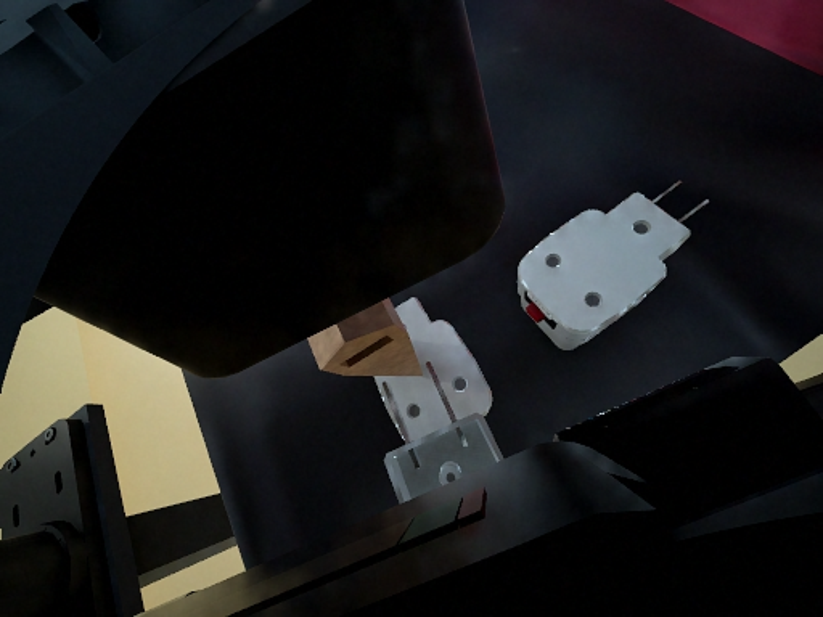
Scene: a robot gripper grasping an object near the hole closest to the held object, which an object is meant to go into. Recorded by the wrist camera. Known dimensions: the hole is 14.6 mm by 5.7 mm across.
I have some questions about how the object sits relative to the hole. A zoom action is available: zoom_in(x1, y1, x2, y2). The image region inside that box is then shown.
zoom_in(310, 300, 510, 500)
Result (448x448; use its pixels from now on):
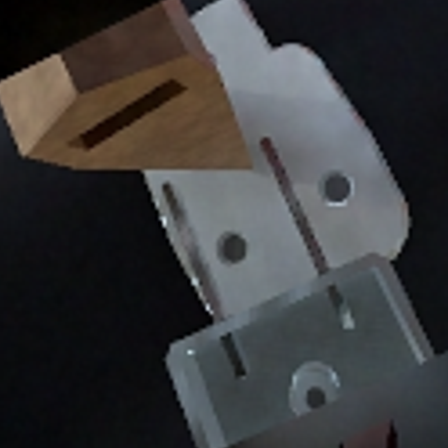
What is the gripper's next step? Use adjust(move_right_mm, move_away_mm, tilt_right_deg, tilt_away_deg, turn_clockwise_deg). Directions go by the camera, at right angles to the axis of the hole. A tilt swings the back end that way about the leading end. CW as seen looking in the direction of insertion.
adjust(-6.9, -5.2, 4, -4, -10)
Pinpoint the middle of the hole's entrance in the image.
[127, 116]
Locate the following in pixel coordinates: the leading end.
[216, 163]
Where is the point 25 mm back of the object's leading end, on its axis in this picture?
[306, 374]
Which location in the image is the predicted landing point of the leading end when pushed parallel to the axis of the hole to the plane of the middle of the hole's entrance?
[186, 103]
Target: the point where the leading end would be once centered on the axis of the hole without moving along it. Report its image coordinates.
[158, 180]
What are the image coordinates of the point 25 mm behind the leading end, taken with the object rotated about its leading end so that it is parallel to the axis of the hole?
[321, 368]
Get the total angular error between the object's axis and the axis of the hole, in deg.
5.8 degrees
